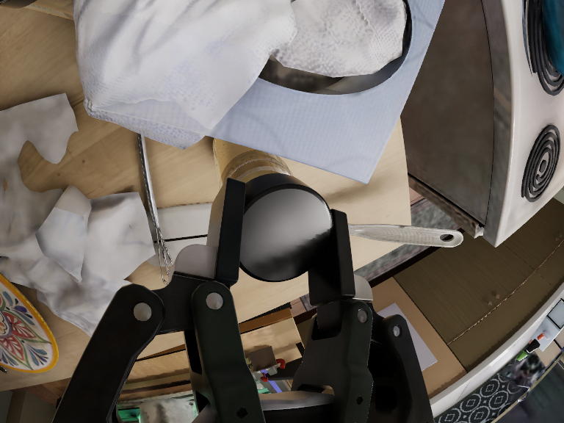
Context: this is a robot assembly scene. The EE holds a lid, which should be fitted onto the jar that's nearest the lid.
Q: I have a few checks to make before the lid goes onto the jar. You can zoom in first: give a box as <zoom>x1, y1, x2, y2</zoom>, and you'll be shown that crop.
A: <zoom>190, 120, 350, 280</zoom>
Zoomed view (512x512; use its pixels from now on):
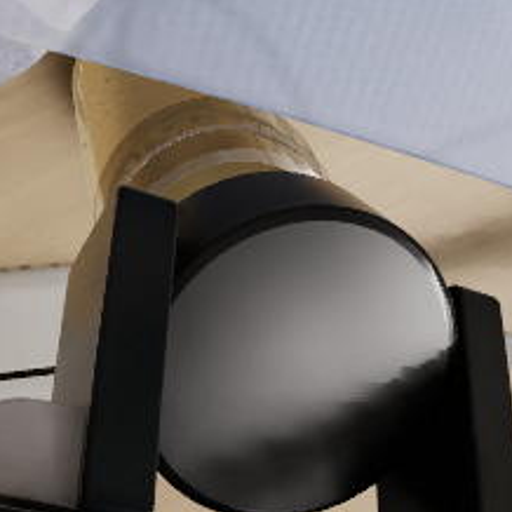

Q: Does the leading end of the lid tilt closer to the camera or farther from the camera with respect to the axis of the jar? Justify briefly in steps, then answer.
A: Leading end at (262, 324)
10 mm back along its center line: (287, 356)
If it were straight, that would be at (281, 366)
The difference has a component of 6.5 px closer to the camera
At about 6.56 px/mm, that's 6.5 / 6.56 = 1.0 mm
Its rear end leans asin(1.0 / 10) = 6° that way, so its leading end points farther from the camera
Answer: Farther

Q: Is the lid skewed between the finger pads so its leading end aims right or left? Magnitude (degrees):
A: Left, 2°

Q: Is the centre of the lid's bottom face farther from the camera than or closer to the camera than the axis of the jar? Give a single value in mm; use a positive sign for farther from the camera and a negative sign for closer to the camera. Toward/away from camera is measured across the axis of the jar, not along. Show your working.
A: Leading end at (262, 324), jar at (234, 260)
Gap along the axis ≈ 21.4 mm
Pushed straight on, it lands at (229, 252)
Its miss has a component of 9.7 px closer to the camera
Scale that way ≈ 5.73 px/mm
Offset = 9.7 / 5.73 = 1.7 mm
Answer: -1.7

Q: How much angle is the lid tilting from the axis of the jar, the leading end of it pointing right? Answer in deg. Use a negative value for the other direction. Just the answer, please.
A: -7

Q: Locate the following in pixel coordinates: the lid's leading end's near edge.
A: (198, 189)

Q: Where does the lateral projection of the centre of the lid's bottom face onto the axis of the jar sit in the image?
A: (268, 333)
